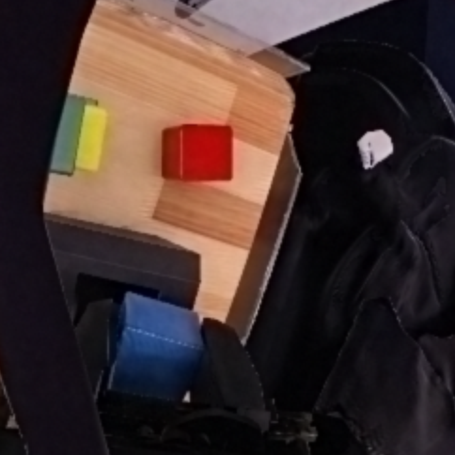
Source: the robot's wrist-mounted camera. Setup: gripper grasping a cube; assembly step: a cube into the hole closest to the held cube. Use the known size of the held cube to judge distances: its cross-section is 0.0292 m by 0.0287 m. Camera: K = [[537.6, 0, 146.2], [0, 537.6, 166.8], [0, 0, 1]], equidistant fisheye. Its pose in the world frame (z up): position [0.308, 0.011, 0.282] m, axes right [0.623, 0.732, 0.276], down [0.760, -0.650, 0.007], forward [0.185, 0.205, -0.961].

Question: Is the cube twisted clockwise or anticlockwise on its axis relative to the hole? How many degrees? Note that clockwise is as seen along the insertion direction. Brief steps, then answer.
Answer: Across its leading end, its midline runs from (115, 321) to (185, 343)
Matched to the hole, that would run from (113, 325) to (187, 338)
So it's rolled about 8° clockwise
Answer: Clockwise, 8°
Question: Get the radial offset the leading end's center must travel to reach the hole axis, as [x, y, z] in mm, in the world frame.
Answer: [-8.4, -13.5, -7.0]
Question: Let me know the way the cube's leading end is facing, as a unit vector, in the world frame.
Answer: [0.05, 0.30, -0.95]
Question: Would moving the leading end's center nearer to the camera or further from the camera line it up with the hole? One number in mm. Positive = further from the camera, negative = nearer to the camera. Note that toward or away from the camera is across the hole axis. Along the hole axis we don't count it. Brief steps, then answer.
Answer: Leading end at (150, 332), hole at (112, 315)
Gap along the axis ≈ 15.1 mm
Pushed straight in, it lands at (153, 311)
Its miss has a component of 11.8 px nearer to the camera
Scale that way ≈ 1.98 px/mm
Offset = 11.8 / 1.98 = 6.0 mm
Answer: 6.0
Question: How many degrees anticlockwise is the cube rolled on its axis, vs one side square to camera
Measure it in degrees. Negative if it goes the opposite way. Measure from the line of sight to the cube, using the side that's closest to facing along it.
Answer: -22
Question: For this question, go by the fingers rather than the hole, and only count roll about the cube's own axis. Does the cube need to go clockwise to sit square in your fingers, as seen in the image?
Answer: No
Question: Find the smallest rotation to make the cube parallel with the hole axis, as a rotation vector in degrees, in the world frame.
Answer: [10, 3, 1]
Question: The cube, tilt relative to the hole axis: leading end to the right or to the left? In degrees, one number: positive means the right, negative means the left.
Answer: -4
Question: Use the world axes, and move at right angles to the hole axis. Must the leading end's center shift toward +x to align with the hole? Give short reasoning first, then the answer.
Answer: Move to the right ≈ -16.4 mm, along [0.75, 0.58, 0.30]
Move further from the camera ≈ 5.9 mm, along [0.66, -0.67, -0.35]
x: -16.4 × 0.75 + 5.9 × 0.66 = -8.4 mm
Answer: No
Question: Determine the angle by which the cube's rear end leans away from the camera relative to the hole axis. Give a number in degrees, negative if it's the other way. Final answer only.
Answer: -9
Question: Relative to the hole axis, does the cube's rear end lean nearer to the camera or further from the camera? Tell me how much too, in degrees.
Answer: Nearer, 9°
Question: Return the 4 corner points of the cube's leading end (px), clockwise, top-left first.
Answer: (127, 289), (199, 311), (173, 372), (103, 352)
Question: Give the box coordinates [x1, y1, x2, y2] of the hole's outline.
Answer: [67, 271, 162, 355]
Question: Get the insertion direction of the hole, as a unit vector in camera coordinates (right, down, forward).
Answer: [0.09, -0.30, 0.95]
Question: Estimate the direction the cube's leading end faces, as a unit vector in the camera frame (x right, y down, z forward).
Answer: [-0.01, -0.16, 0.99]
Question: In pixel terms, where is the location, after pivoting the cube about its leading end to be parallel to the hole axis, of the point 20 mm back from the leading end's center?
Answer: (146, 364)
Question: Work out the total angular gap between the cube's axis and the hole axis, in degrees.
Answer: 10°
